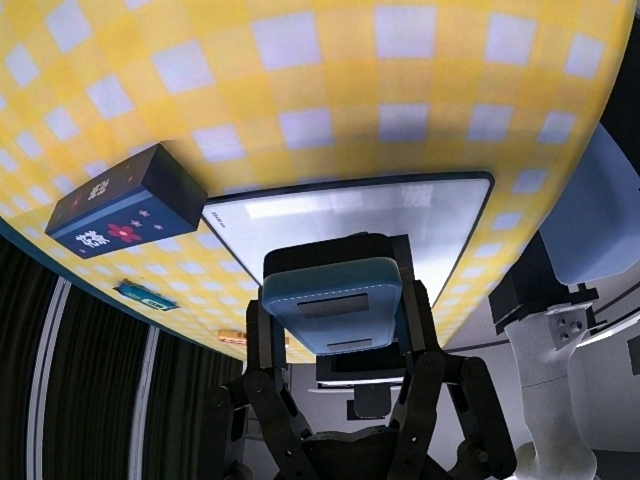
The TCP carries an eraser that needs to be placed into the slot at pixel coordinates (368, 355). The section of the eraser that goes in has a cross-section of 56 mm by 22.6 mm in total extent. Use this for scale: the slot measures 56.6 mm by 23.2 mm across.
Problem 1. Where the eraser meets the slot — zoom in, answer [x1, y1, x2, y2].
[230, 200, 480, 450]
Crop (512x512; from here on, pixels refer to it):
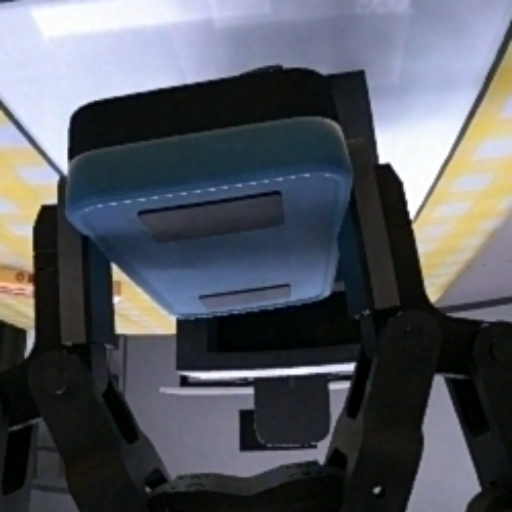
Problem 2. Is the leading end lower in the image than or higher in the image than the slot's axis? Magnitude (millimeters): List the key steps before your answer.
Leading end at (248, 281), slot at (284, 318)
Gap along the axis ≈ 8.2 mm
Pushed straight in, it lands at (251, 285)
Its miss has a component of 35.2 px up in the image
Scale that way ≈ 2.67 px/mm
Offset = 35.2 / 2.67 = 13.2 mm
Answer: higher, 13.2 mm
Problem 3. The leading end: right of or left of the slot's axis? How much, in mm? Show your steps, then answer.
Leading end at (248, 281), slot at (284, 318)
Gap along the axis ≈ 8.2 mm
Pushed straight in, it lands at (251, 285)
Its miss has a component of 31.0 px left
Scale that way ≈ 2.75 px/mm
Offset = 31.0 / 2.75 = 11.3 mm
Answer: left, 11.3 mm
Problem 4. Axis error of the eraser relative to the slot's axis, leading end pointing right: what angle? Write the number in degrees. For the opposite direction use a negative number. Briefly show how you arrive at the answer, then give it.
Leading end at (248, 281)
50 mm back along its center line: (232, 237)
If it were straight, that would be at (217, 244)
The difference has a component of 15.2 px right
At about 3.56 px/mm, that's 15.2 / 3.56 = 4.3 mm
Its rear end leans asin(4.3 / 50) = 5° that way, so its leading end points left
Answer: -5
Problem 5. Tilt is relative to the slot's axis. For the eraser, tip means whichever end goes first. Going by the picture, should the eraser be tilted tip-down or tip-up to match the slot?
tip-up
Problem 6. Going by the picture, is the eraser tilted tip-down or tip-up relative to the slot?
tip-down
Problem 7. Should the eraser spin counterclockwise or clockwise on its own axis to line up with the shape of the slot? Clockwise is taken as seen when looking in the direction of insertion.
clockwise
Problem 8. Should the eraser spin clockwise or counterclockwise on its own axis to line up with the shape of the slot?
clockwise
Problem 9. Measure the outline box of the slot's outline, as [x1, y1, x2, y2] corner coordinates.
[206, 279, 365, 353]
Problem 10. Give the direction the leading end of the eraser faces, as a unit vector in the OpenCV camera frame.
[0.18, 0.54, 0.82]
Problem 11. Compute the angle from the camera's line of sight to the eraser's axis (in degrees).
15 degrees
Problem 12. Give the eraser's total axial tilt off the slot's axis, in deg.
5 degrees
